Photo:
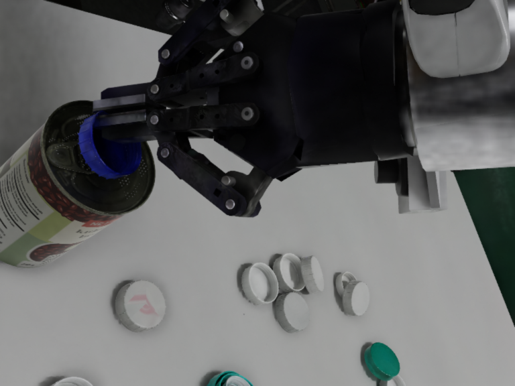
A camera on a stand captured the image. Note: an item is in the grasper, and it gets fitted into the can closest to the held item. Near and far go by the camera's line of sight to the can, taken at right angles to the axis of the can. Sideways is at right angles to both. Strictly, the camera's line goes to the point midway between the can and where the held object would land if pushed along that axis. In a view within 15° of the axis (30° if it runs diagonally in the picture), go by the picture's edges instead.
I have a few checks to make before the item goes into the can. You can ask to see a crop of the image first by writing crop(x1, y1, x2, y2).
crop(0, 0, 260, 260)
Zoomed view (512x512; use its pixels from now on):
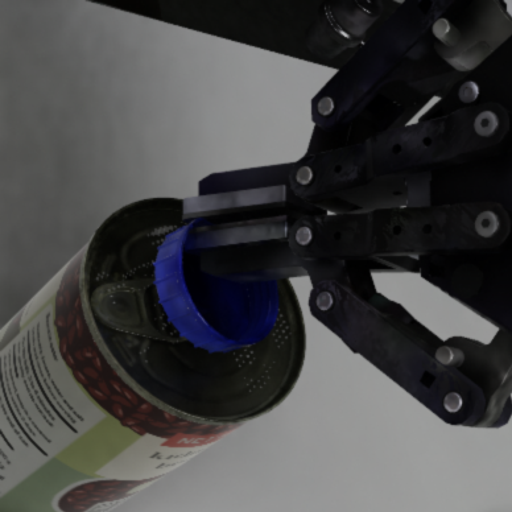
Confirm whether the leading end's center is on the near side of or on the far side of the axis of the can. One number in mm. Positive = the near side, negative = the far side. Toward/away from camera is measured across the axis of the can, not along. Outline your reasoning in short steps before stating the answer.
Leading end at (203, 290), can at (203, 307)
Gap along the axis ≈ 6.4 mm
Pushed straight in, it lands at (192, 299)
Its miss has a component of 3.3 px to the near side
Scale that way ≈ 2.53 px/mm
Offset = 3.3 / 2.53 = 1.3 mm
=> 1.3
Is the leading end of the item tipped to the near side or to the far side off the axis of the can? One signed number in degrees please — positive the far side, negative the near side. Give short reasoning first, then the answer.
Leading end at (203, 290)
10 mm back along its center line: (227, 281)
If it were straight, that would be at (221, 276)
The difference has a component of 2.4 px to the far side
At about 2.53 px/mm, that's 2.4 / 2.53 = 0.9 mm
Its back end leans asin(0.9 / 10) = 5° that way, so its leading end points to the near side
=> -5
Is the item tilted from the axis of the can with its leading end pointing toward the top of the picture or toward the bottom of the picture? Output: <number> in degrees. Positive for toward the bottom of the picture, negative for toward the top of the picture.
-13
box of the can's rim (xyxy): [87, 200, 303, 419]
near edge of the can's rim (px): (125, 370)
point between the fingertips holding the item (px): (204, 230)
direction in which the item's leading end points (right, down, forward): [-0.84, 0.24, 0.48]
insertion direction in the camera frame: [-0.69, 0.37, 0.62]
